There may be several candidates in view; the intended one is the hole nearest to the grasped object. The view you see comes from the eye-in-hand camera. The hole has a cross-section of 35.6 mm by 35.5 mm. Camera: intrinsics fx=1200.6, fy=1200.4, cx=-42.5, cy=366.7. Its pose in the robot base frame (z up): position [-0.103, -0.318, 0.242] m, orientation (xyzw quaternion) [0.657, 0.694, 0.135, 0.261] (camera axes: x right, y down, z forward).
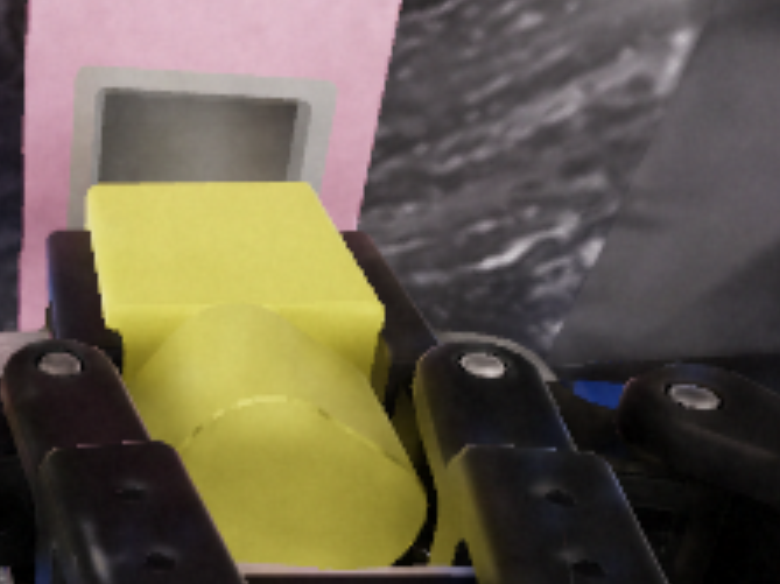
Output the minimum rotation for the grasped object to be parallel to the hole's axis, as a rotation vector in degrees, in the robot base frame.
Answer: [9, 2, 0]

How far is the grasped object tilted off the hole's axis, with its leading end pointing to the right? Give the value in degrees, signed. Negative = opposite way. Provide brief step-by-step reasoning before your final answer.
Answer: Leading end at [191, 283]
50 mm back along its center line: [254, 483]
If it were straight, that would be at [181, 493]
The difference has a component of 72.6 px to the right
At about 9.15 px/mm, that's 72.6 / 9.15 = 7.9 mm
Its back end leans asin(7.9 / 50) = 9° that way, so its leading end points to the left
Answer: -9

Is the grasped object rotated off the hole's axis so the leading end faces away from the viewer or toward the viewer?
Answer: away

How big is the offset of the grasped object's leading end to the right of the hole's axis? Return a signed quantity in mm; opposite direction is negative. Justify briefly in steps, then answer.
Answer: Leading end at [191, 283], hole at [192, 191]
Gap along the axis ≈ 37.3 mm
Pushed straight in, it lands at [197, 181]
Its miss has a component of 4.5 px to the right
Scale that way ≈ 5.87 px/mm
Offset = 4.5 / 5.87 = 0.8 mm
Answer: +0.8

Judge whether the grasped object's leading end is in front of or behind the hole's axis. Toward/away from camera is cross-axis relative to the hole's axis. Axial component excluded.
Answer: in front

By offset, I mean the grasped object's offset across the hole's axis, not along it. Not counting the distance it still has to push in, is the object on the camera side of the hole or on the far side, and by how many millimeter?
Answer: On the camera side, 1.9 mm.

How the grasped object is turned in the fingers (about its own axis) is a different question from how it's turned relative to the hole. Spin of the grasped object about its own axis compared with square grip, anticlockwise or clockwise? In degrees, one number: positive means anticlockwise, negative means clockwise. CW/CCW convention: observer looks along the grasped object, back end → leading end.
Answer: +1

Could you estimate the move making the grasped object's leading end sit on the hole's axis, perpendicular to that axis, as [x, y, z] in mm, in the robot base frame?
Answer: [2.0, -0.7, 0.0]
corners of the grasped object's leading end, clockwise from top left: [87, 183], [313, 180], [288, 375], [81, 376]
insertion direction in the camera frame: [0.19, -0.53, 0.83]
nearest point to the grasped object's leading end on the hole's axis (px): [185, 294]
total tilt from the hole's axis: 9 degrees
